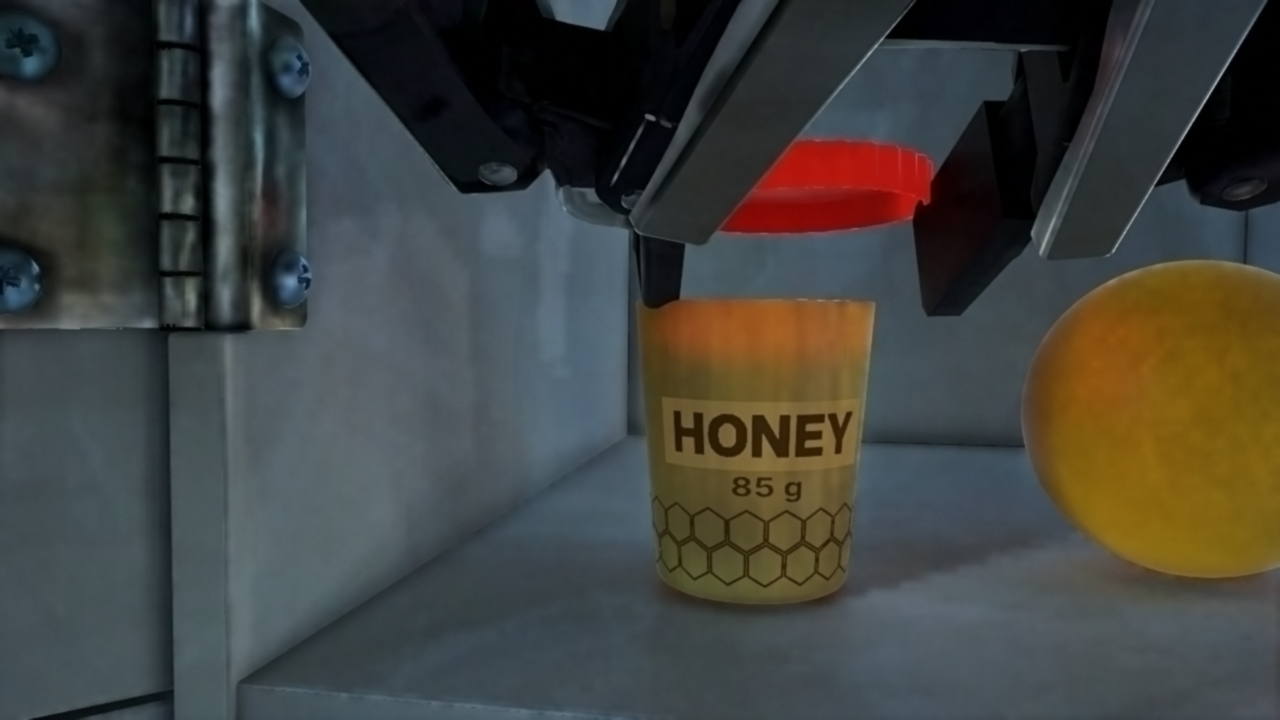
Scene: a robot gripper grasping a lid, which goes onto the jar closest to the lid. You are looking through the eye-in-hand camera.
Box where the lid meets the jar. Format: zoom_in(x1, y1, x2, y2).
zoom_in(600, 10, 1110, 520)
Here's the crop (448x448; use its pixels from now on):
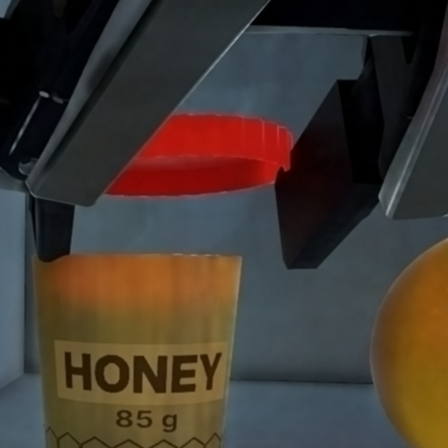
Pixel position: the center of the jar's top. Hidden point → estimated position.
(135, 256)
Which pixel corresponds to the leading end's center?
(170, 179)
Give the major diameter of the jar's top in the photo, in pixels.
210
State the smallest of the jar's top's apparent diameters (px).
4
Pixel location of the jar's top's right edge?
(242, 256)
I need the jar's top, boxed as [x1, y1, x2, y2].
[32, 254, 242, 257]
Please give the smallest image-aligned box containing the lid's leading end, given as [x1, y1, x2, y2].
[54, 154, 292, 197]
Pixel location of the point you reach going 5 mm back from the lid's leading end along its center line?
(170, 155)
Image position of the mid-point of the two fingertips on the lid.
(169, 226)
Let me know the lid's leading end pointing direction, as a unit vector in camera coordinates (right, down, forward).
[0.01, 1.00, -0.02]
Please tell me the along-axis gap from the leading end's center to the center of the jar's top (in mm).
16.6
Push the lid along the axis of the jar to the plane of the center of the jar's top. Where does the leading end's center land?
(169, 256)
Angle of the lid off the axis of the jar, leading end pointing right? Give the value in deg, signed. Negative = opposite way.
+1
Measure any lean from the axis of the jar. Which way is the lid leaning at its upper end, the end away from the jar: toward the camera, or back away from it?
Back away from it
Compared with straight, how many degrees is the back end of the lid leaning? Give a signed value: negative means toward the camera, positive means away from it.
+4°
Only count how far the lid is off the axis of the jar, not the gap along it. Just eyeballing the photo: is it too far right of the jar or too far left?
It's too far right.
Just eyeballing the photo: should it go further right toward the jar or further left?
It should go further left.
